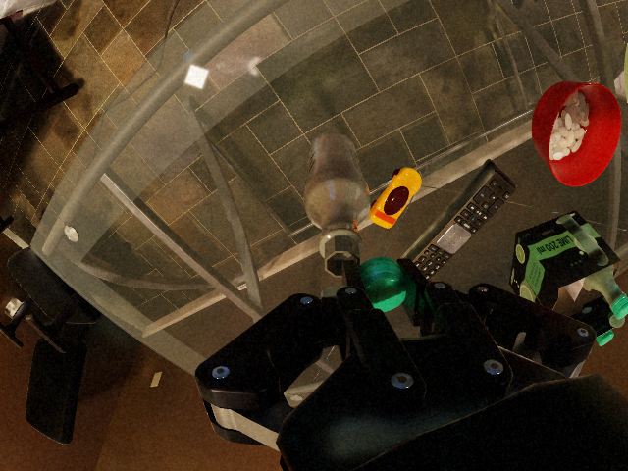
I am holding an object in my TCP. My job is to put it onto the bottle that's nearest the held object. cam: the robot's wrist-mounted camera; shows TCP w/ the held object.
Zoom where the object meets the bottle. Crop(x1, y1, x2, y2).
crop(310, 210, 480, 380)
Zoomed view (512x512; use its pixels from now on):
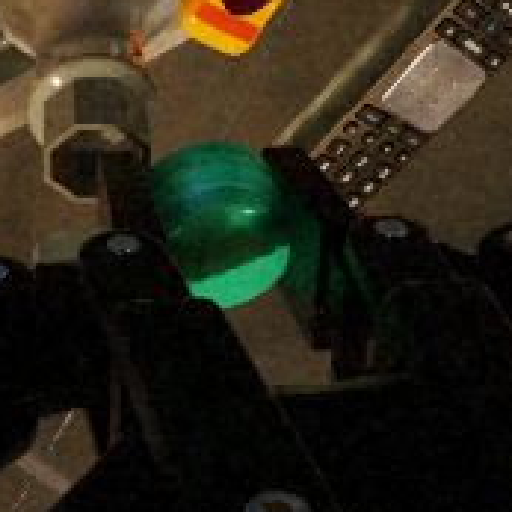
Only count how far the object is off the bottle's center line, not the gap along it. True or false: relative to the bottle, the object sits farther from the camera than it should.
True
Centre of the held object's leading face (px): (204, 195)
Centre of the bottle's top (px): (96, 165)
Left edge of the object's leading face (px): (132, 205)
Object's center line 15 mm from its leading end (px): (217, 256)
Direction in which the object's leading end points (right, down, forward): [0.01, -0.59, 0.81]
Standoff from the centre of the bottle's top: 7 mm
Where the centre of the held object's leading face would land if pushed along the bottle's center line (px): (199, 169)
